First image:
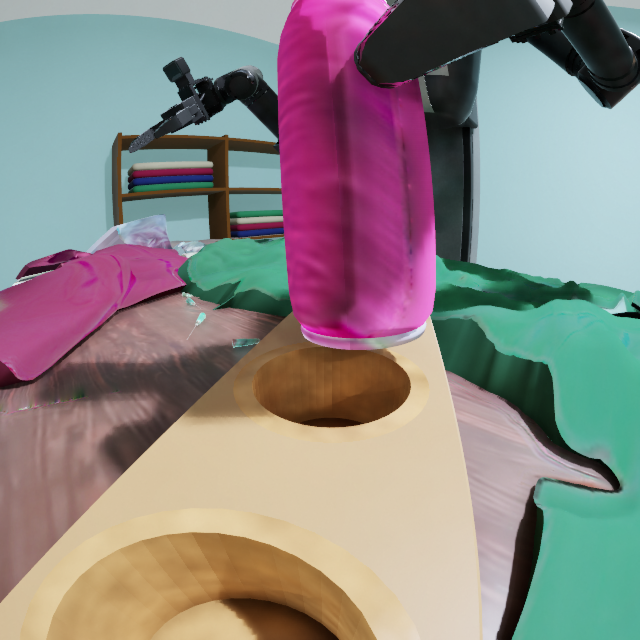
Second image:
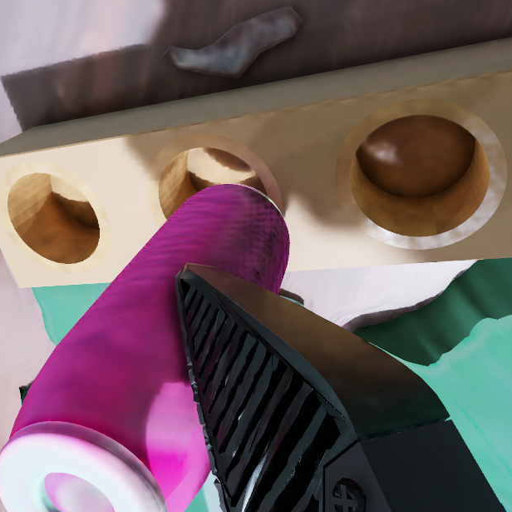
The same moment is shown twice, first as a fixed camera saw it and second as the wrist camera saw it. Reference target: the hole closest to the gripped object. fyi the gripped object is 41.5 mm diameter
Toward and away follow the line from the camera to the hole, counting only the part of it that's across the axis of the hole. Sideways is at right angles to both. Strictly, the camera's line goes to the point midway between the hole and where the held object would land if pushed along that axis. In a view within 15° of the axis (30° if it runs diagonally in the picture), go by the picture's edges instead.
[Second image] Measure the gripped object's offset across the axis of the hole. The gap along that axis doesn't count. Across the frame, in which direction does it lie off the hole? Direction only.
right
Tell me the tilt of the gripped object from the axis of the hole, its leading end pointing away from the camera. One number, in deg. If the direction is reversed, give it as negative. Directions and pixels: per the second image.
5
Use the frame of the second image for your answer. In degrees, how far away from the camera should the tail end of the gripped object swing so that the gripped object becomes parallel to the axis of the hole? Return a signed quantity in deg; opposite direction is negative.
5
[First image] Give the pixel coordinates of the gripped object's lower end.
(363, 327)
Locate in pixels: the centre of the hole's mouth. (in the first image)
(331, 378)
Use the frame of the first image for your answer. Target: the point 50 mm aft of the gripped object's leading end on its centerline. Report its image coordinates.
(354, 154)
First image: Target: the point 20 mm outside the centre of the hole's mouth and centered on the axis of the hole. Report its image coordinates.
(331, 309)
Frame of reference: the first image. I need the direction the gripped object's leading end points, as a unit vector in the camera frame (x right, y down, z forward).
[0.07, 0.96, 0.27]
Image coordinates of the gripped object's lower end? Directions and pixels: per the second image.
(236, 231)
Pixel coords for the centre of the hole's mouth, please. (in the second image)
(212, 202)
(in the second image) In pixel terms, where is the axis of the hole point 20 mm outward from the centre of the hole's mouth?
(193, 228)
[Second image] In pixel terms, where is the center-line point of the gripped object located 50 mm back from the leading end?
(188, 313)
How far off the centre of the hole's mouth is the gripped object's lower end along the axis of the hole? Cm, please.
1.14 cm
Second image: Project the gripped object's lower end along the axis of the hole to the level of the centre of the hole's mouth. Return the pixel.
(245, 215)
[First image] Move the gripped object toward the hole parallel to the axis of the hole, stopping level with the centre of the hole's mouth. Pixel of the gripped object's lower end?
(362, 362)
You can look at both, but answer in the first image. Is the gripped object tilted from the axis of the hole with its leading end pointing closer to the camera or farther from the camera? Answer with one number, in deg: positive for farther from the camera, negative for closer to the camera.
-3
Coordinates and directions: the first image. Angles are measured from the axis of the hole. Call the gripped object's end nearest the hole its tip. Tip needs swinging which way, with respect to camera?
Away from the camera.
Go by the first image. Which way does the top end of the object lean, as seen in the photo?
Left
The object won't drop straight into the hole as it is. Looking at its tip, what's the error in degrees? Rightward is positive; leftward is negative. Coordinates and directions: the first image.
+3°
